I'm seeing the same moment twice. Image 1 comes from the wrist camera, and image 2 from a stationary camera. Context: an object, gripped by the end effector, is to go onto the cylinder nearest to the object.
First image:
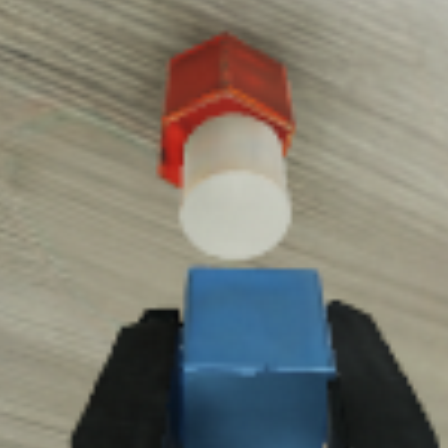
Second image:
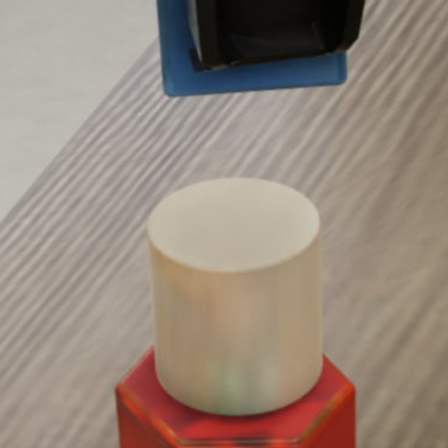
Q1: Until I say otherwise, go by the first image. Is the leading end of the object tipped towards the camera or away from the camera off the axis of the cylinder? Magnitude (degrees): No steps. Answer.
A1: Away, 1°
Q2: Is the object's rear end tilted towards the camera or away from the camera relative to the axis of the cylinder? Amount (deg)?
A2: Towards, 1°
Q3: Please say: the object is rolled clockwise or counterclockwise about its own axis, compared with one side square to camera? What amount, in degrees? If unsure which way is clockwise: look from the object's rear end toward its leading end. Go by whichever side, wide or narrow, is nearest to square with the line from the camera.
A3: Clockwise, 5°
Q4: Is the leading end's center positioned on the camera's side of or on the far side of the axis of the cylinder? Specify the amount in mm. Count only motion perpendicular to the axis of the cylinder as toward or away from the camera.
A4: Far side, 4.3 mm
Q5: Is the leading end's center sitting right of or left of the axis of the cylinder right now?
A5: Right
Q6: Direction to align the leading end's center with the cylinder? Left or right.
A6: Left
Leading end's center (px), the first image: (250, 313)
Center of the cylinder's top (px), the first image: (235, 217)
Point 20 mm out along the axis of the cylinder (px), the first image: (237, 269)
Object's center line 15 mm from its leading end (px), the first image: (252, 363)
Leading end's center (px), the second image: (250, 48)
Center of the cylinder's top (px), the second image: (233, 221)
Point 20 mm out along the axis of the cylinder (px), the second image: (228, 115)
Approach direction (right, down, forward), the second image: [0.07, 0.83, 0.56]
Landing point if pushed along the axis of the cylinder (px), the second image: (256, 210)
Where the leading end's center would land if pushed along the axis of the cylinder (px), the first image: (245, 230)
